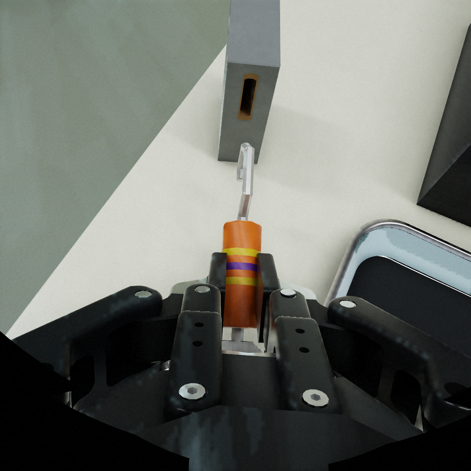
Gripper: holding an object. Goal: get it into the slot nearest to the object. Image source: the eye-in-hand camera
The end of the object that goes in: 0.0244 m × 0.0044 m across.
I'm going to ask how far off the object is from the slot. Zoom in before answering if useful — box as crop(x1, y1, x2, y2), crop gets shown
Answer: crop(100, 30, 390, 320)
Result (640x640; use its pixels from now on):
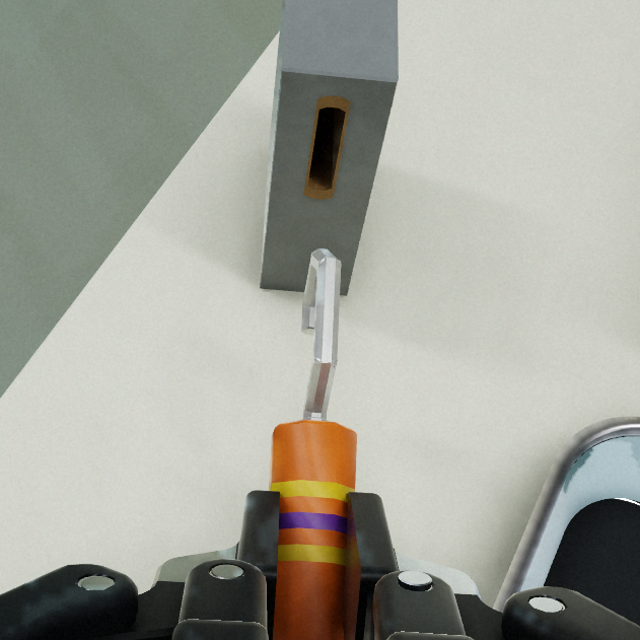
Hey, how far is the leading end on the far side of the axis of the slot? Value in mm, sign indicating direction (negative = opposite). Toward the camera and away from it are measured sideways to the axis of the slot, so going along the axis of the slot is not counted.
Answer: -0.4
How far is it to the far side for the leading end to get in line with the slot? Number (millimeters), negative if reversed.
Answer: 0.4
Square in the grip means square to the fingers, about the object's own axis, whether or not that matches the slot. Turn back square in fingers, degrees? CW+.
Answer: -6°
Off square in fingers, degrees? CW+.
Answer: +6°
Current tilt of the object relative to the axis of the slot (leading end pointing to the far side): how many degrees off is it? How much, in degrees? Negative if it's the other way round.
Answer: -12
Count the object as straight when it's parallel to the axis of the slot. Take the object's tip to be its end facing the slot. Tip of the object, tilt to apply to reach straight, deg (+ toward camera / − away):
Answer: -12°
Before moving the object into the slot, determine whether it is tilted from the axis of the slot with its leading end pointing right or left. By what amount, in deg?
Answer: 1 degree right
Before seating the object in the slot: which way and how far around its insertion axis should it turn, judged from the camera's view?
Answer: counterclockwise 3°
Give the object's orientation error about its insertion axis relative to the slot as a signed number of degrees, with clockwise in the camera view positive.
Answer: 3°
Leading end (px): [322, 249]
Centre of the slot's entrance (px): [325, 151]
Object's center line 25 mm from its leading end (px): [317, 364]
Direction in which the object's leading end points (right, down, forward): [0.05, -0.97, 0.24]
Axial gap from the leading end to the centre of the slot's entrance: 26.7 mm
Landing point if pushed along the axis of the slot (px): [325, 149]
